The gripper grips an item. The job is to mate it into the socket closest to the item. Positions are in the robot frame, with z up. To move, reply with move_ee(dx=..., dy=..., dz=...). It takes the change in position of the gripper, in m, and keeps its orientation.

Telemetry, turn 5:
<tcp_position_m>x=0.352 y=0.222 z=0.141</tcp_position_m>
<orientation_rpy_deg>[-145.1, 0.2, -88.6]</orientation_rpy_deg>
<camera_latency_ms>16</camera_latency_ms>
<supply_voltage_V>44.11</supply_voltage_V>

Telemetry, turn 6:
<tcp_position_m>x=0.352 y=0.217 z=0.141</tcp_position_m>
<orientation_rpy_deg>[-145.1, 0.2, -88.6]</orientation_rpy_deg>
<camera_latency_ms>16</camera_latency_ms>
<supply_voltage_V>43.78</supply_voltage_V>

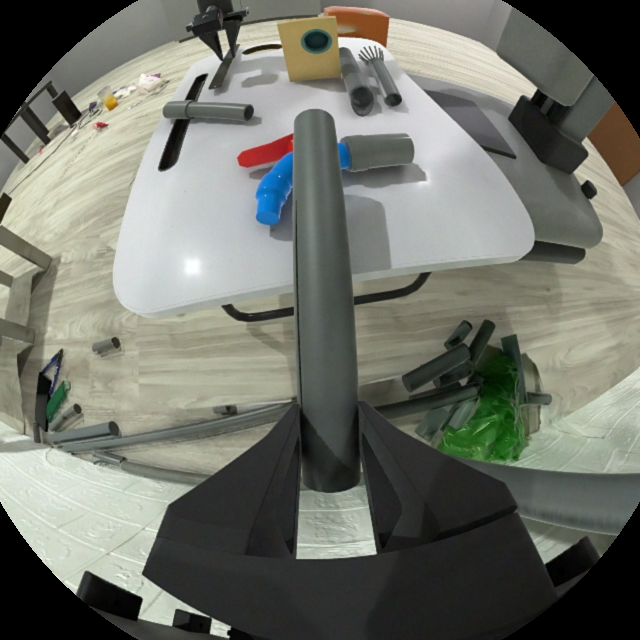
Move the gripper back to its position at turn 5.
move_ee(dx=0.000, dy=0.005, dz=0.000)
